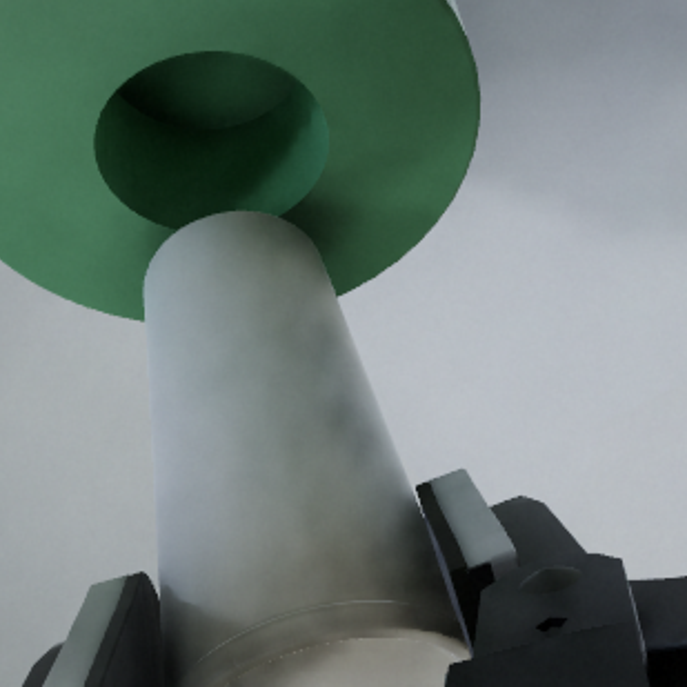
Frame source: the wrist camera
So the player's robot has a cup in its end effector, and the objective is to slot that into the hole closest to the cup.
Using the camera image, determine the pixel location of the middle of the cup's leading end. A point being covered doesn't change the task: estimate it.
(234,284)

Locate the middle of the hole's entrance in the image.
(213,149)

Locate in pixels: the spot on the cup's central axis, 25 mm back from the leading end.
(258,392)

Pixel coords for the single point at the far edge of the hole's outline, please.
(221,232)

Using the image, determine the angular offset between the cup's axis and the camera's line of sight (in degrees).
39

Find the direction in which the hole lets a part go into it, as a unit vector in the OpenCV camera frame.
[-0.14, -0.75, 0.64]

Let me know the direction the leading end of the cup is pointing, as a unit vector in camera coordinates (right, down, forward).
[-0.22, -0.64, 0.74]

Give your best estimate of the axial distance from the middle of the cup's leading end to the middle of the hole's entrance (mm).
6

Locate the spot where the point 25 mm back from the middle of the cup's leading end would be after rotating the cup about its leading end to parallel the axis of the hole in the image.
(246,410)

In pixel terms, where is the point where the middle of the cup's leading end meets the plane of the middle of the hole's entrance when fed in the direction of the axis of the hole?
(232,257)

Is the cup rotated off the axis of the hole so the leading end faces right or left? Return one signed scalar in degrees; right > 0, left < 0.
-4

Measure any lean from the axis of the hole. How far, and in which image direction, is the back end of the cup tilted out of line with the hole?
4° to the right

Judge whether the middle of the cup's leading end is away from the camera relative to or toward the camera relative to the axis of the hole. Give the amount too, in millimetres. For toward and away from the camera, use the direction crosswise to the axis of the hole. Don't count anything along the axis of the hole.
23 mm away

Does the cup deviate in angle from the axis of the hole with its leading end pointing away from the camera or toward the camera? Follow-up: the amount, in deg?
8° away
